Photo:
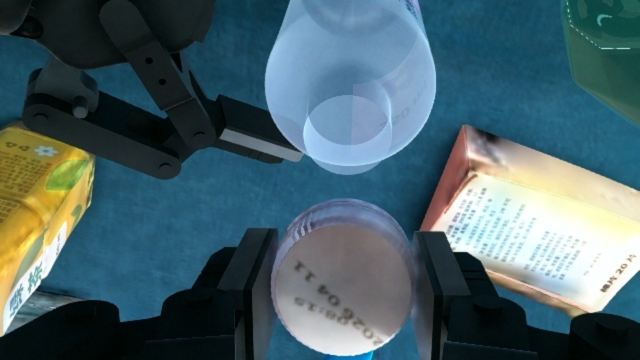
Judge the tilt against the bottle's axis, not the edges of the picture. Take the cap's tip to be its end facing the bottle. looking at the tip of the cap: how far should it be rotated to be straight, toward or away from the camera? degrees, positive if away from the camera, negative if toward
-20°

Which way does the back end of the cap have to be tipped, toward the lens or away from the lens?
Away from the lens

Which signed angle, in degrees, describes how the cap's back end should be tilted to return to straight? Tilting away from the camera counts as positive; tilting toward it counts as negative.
+20°

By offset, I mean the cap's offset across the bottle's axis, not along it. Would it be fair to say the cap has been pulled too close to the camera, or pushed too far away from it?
pushed

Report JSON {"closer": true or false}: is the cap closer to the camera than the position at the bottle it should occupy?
{"closer": false}
